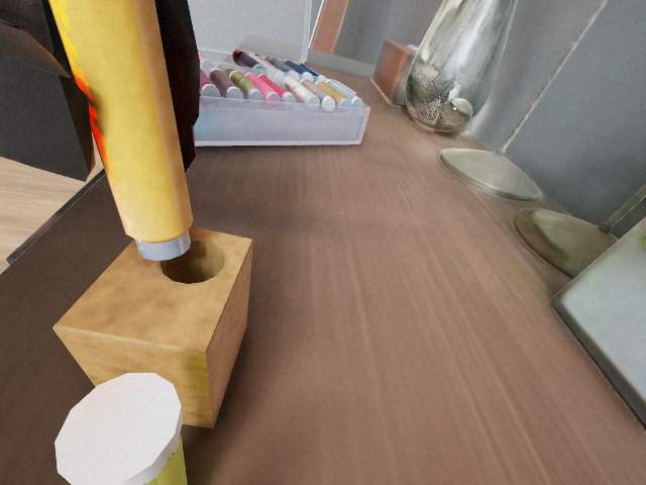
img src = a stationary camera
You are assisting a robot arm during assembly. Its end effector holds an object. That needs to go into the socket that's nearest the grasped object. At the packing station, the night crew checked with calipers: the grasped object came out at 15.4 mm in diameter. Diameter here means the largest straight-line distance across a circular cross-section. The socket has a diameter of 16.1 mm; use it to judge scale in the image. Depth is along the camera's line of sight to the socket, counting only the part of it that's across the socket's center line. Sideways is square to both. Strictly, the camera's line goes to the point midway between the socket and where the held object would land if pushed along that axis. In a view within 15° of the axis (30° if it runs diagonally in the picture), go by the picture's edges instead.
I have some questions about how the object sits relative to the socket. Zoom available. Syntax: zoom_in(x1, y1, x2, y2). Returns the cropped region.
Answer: zoom_in(0, 10, 360, 370)
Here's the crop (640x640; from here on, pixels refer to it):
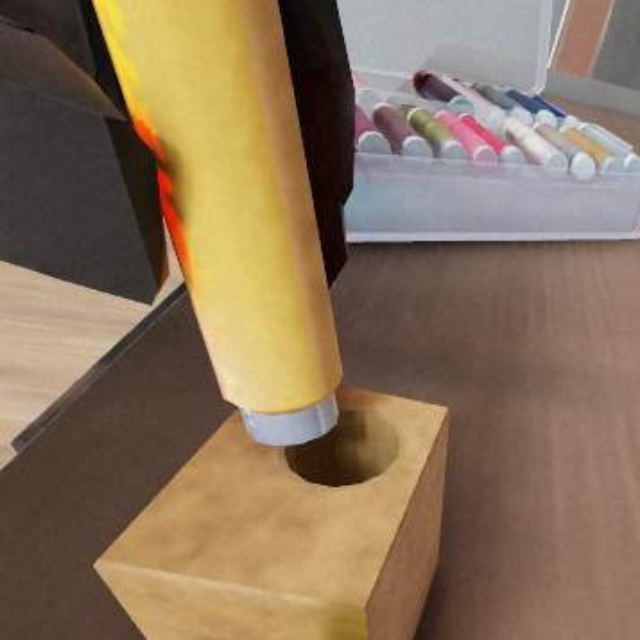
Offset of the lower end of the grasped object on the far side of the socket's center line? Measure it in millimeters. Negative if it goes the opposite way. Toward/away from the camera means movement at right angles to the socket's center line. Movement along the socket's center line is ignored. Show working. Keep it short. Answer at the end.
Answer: Lower end at (294, 421), socket at (344, 445)
Gap along the axis ≈ 1.6 mm
Pushed straight in, it lands at (296, 429)
Its miss has a component of 22.9 px away from the camera
Scale that way ≈ 4.62 px/mm
Offset = 22.9 / 4.62 = 5.0 mm
So: 5.0
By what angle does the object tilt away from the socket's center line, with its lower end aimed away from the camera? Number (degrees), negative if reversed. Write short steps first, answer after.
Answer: If it were straight, the object would be seen about 48° from end-on
It's seen about 58° from end-on
Its back end leans 58 - 48 = 10° away from the camera, so its lower end points toward the camera
So: -10
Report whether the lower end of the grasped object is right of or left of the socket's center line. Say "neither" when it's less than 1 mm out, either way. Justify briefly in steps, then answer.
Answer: Lower end at (294, 421), socket at (344, 445)
Gap along the axis ≈ 1.6 mm
Pushed straight in, it lands at (296, 429)
Its miss has a component of 45.8 px left
Scale that way ≈ 7.39 px/mm
Offset = 45.8 / 7.39 = 6.2 mm
So: Left
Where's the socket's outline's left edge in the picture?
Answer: (283, 455)
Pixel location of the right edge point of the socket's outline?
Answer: (400, 437)
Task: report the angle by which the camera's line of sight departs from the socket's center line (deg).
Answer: 44
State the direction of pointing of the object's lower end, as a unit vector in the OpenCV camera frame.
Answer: [-0.09, 0.84, 0.54]
